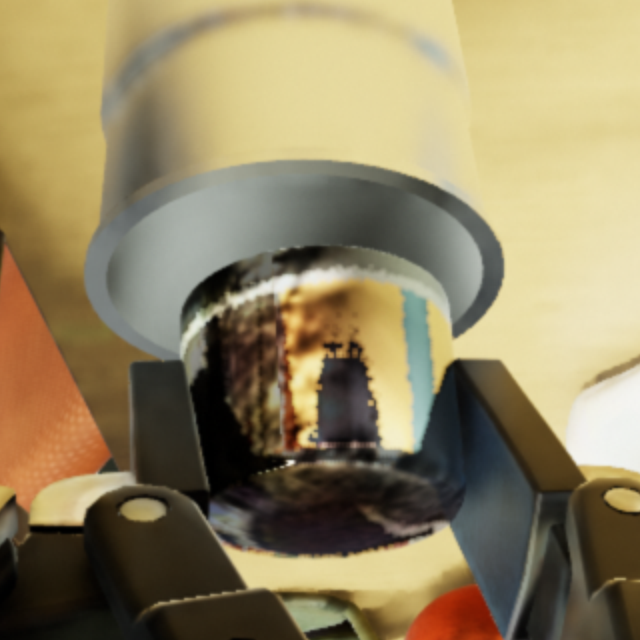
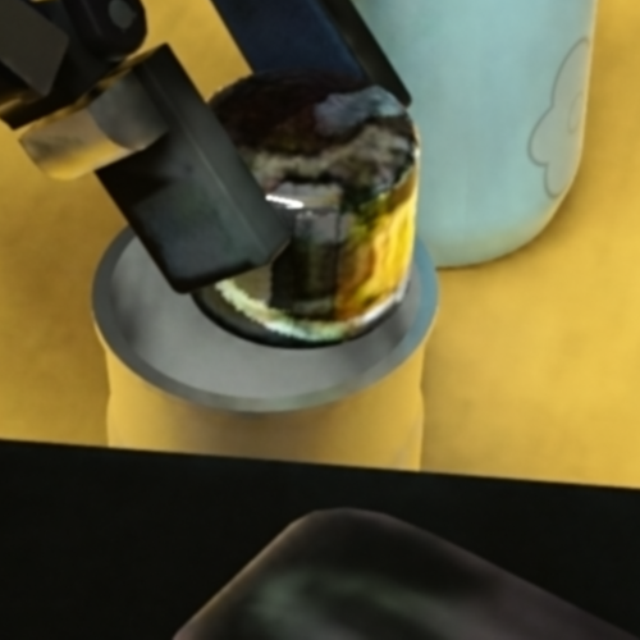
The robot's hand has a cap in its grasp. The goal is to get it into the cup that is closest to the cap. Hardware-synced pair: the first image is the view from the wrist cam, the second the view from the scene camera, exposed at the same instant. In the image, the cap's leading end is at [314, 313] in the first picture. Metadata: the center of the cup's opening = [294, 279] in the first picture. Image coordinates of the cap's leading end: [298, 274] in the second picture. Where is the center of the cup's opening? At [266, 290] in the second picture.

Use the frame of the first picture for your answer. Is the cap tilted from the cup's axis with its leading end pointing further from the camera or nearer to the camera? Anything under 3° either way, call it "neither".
neither
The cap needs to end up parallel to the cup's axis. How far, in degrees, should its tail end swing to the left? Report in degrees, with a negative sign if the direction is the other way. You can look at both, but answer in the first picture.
1
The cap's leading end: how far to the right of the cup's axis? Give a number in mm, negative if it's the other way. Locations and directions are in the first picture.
2.6
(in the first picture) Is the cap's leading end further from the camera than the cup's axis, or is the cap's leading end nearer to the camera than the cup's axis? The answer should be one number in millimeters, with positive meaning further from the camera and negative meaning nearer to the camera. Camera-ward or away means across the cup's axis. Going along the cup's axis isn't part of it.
4.8
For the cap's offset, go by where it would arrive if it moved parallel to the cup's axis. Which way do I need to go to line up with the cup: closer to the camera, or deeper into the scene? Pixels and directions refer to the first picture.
Closer to the camera.
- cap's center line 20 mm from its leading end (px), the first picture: [321, 443]
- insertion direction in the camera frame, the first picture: [0.03, -0.94, 0.34]
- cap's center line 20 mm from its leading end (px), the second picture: [299, 181]
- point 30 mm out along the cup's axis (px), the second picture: [265, 149]
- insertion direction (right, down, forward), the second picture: [-0.05, 0.83, 0.56]
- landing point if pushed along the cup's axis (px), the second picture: [298, 287]
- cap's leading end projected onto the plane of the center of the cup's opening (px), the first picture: [313, 296]
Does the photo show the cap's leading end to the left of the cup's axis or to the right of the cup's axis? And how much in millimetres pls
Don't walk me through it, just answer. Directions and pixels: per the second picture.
5.3 mm right
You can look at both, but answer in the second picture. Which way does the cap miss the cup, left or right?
right
